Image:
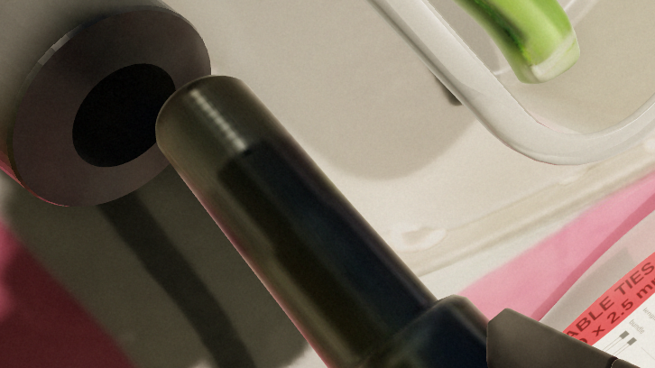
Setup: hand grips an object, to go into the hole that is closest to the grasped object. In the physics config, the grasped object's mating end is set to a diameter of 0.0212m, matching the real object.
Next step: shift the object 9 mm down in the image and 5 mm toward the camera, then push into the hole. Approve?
Not yet. Swing the object's tail end 12° up in the image and 8° away from the camera, pivoting on its leading end. Then make that move, and slide it straight in.
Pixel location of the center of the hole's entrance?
(129, 118)
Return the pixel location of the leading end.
(204, 116)
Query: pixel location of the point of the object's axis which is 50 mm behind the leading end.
(365, 312)
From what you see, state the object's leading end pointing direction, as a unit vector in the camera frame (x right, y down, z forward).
[-0.64, -0.74, 0.20]
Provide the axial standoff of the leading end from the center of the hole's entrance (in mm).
8 mm
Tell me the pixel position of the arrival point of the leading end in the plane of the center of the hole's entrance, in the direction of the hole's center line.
(172, 91)
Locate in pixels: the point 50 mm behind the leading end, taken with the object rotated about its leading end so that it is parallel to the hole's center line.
(407, 273)
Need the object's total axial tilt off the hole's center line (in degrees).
14°
